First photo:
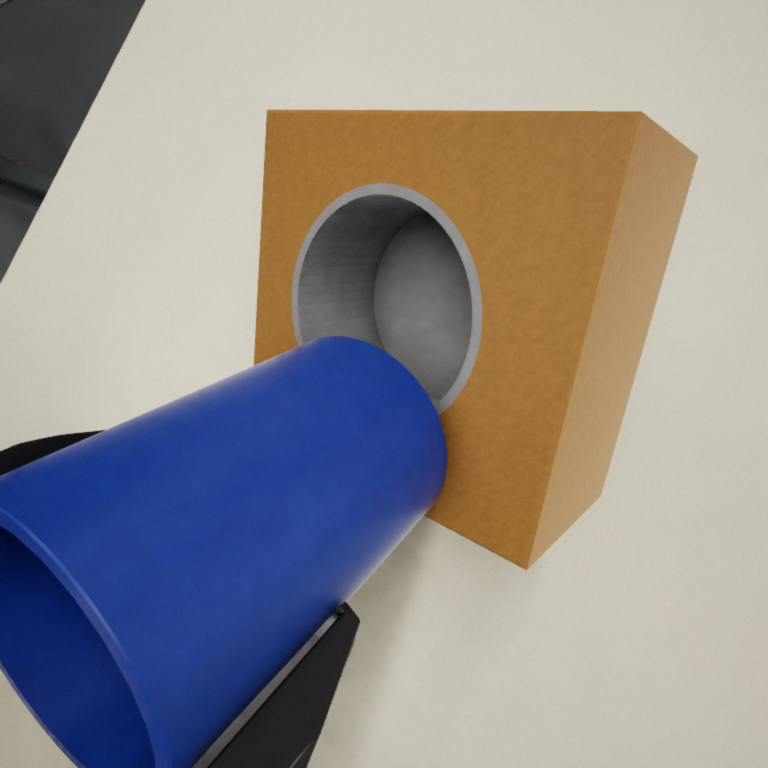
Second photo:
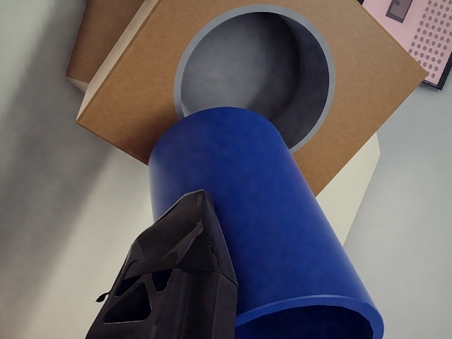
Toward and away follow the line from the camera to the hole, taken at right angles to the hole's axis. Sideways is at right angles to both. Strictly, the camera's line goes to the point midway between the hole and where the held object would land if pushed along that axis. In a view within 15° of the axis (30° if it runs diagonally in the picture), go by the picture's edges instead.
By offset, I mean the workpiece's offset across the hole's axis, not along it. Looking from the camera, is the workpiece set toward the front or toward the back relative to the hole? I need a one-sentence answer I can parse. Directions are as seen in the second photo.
It is set toward the back.
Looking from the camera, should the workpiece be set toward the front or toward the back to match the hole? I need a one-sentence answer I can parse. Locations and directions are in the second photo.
It should be set toward the front.
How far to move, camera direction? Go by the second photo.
15.2 mm toward the camera.
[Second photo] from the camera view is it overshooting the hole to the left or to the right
to the left
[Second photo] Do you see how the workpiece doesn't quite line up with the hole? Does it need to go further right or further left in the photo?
It needs to go further right.
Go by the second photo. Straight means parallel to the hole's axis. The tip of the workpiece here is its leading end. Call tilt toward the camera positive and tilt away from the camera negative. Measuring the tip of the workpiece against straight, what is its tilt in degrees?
+11°
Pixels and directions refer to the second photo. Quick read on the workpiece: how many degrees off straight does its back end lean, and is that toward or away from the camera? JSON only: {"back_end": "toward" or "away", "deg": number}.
{"back_end": "away", "deg": 11}
